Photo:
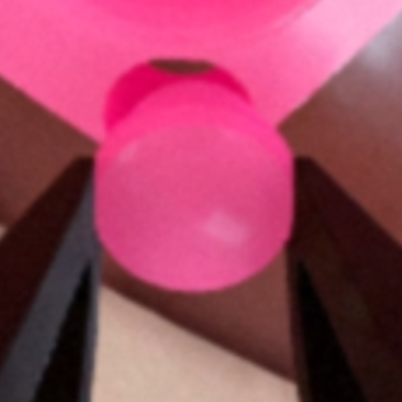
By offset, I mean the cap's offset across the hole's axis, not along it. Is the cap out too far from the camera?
Yes
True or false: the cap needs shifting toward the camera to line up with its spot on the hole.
True
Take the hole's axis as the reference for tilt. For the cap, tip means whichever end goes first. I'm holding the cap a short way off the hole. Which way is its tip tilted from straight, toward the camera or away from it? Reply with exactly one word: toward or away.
away
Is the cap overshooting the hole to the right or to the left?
right
